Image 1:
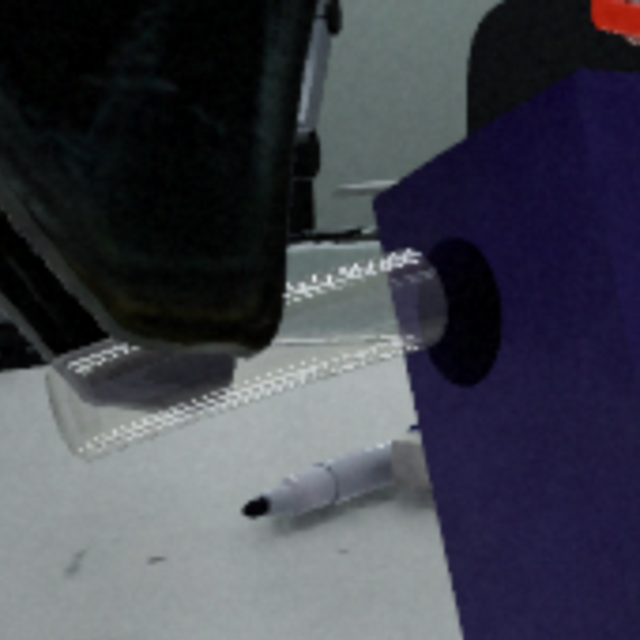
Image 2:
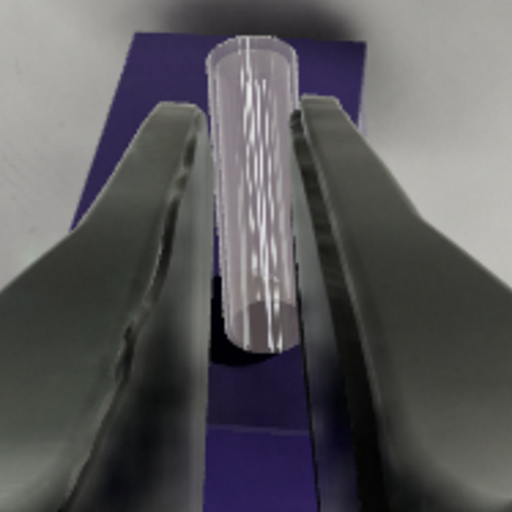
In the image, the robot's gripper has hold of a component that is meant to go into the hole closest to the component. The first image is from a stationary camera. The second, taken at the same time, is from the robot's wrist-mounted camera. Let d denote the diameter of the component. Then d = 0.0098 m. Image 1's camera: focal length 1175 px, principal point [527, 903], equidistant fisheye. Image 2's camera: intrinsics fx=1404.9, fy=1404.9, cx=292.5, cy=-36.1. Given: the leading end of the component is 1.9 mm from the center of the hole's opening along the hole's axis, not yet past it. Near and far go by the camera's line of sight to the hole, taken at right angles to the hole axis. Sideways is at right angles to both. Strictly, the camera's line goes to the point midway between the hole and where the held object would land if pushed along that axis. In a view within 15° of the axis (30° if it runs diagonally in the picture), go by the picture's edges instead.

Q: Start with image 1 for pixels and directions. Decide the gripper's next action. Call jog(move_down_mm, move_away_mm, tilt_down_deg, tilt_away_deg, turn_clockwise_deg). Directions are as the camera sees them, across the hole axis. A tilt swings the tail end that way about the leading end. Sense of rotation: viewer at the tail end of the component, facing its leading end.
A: jog(1.7, -4.1, -8, 3, 0)
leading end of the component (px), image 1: [415, 298]
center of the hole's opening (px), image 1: [457, 312]
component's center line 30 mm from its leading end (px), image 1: [121, 391]
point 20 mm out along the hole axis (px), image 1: [255, 340]
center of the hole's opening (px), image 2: [238, 317]
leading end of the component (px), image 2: [267, 324]
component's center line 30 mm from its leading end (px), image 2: [253, 96]
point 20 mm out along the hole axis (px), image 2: [230, 188]
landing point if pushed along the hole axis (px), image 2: [268, 335]
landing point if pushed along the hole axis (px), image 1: [432, 296]
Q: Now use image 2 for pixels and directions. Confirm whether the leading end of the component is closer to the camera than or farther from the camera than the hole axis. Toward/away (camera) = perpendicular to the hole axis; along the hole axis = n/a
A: closer
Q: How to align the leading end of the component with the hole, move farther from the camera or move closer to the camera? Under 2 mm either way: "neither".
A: farther
